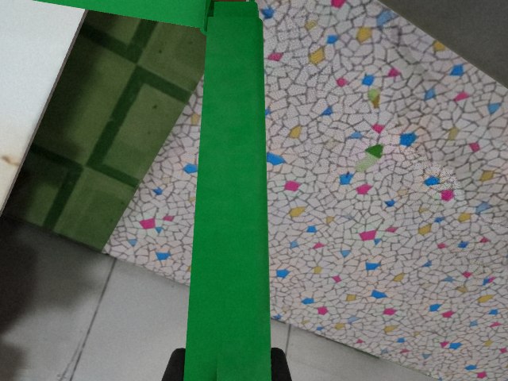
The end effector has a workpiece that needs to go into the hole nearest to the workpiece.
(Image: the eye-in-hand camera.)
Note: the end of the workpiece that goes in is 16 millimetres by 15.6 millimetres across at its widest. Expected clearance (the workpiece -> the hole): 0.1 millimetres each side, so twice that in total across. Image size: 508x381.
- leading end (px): [236, 19]
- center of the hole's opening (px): [226, 14]
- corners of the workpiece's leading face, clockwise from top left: [214, 1], [257, 1], [257, 36], [216, 36]
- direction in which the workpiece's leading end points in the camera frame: [-0.01, -0.81, 0.58]
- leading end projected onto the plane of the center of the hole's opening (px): [237, 16]
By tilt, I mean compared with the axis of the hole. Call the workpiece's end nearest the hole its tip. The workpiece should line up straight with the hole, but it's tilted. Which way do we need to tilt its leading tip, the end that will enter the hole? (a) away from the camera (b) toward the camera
a
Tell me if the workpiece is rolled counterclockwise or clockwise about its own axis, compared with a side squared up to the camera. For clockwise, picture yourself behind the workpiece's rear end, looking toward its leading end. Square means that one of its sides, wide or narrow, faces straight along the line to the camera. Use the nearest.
counterclockwise
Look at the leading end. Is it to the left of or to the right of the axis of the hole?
right
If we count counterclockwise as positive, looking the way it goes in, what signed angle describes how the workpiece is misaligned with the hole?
8°
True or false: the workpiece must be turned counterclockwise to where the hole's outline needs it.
False
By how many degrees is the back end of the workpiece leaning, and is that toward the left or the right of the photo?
6°, toward the right.
